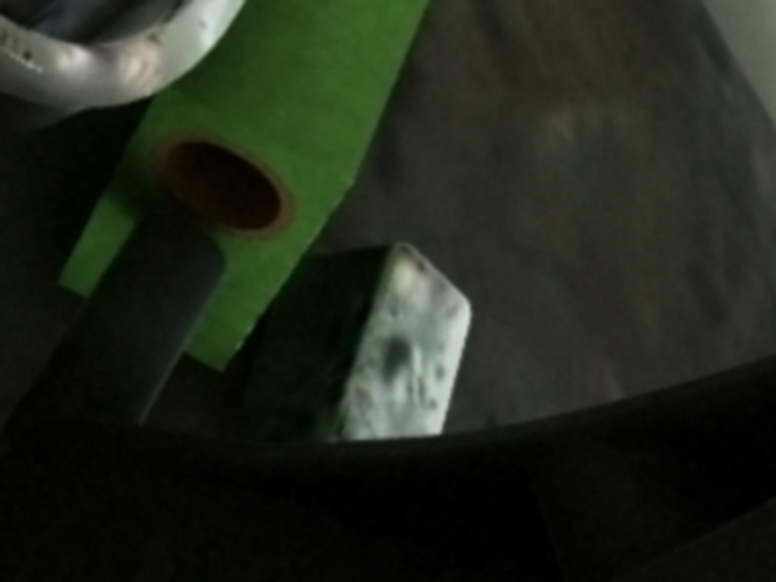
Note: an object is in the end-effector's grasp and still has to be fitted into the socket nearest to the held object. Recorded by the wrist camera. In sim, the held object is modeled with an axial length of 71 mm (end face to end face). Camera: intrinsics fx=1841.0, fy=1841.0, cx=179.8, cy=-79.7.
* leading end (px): [187, 238]
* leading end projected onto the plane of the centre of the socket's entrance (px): [191, 230]
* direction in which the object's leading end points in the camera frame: [0.45, -0.61, 0.66]
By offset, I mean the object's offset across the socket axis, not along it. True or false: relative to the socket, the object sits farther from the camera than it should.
True
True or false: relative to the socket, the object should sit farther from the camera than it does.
False
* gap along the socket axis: 1.3 mm
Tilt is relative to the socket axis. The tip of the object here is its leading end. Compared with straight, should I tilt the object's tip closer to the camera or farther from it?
Farther from the camera.
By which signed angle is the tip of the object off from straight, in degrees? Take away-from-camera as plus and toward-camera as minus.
-4.4°
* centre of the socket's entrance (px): [221, 186]
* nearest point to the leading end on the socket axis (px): [217, 194]
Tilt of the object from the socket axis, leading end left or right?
right
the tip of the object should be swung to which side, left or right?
left
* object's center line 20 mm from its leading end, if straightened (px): [119, 377]
